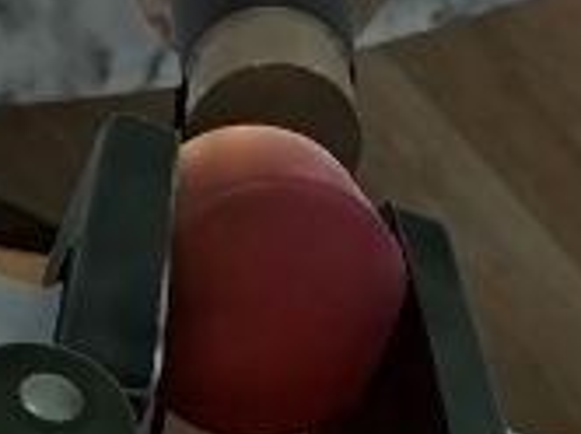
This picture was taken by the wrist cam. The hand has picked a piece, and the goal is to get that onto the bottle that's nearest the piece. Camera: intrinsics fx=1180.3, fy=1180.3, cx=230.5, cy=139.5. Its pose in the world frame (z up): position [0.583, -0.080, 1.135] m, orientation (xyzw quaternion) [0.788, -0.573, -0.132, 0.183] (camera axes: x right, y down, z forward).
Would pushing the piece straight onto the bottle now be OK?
No. Swing the piece's back end 7.4° left and 10.4° to the far side, pivoting on its leading end. Move the piece 4 mm right. Then push it straight on.
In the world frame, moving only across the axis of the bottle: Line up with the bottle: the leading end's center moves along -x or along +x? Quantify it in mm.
+x, 1 mm
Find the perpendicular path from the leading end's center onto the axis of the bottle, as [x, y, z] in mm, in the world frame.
[1.1, -3.6, 0.0]
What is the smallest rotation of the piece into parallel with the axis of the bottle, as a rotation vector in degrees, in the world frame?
[-3, -12, 0]
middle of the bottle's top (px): (273, 145)
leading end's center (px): (244, 242)
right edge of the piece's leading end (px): (365, 231)
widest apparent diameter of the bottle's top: 179 px
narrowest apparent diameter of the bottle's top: 159 px
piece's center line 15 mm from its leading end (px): (266, 300)
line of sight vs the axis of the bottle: 26.5°
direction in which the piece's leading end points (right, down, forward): [-0.12, -0.26, 0.96]
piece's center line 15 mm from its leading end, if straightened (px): (246, 329)
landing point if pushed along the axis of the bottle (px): (241, 144)
